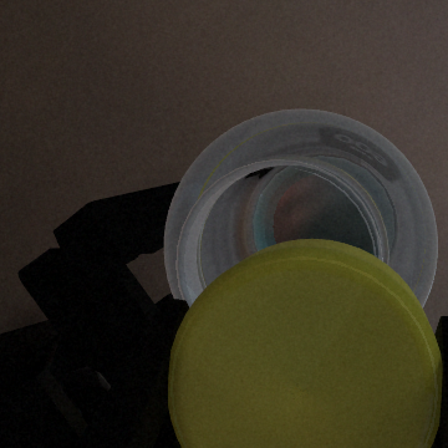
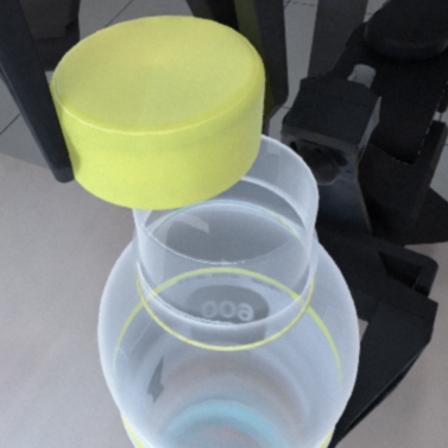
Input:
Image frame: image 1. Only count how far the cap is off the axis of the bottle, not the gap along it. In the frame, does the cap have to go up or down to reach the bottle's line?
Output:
It has to go up in the frame.
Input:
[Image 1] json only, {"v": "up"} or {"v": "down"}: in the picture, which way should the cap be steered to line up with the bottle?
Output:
{"v": "up"}
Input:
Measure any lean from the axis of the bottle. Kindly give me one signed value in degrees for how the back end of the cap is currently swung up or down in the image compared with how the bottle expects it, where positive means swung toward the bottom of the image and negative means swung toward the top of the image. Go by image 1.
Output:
+2°
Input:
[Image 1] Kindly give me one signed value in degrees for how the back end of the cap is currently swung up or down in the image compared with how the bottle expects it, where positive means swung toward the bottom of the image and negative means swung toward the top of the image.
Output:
+2°
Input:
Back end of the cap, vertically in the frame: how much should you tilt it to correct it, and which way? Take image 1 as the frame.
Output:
2°, up
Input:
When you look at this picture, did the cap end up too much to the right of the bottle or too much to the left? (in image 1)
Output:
right
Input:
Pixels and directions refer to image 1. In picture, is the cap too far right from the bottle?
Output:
Yes
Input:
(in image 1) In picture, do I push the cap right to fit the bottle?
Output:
No
